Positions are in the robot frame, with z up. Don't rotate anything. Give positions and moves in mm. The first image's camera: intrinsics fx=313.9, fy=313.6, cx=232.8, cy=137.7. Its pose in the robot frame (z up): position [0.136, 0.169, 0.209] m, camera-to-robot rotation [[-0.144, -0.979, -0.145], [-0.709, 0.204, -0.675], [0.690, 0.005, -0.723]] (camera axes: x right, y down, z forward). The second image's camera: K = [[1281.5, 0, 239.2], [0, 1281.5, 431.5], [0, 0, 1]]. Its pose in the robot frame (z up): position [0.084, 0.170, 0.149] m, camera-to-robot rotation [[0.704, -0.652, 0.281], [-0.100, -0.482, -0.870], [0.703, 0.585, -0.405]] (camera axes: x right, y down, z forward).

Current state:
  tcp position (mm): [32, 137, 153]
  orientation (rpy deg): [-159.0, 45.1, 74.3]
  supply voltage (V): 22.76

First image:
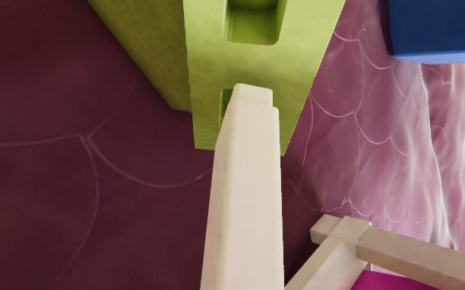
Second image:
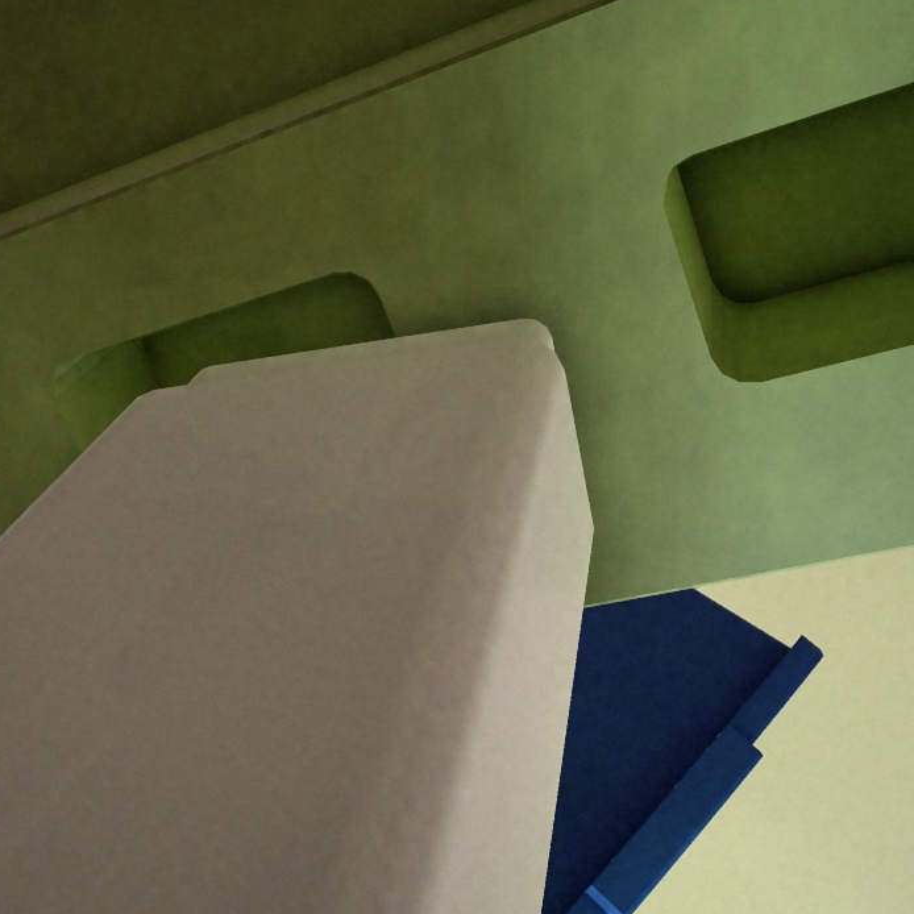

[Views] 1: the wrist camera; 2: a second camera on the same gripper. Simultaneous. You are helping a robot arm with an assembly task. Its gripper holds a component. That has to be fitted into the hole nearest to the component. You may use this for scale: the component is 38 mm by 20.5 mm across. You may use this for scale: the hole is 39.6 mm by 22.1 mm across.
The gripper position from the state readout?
[32, 137, 153]

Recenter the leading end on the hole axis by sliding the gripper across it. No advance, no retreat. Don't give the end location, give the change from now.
[-12, -7, -13]

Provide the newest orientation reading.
[-159.0, 45.1, 74.3]
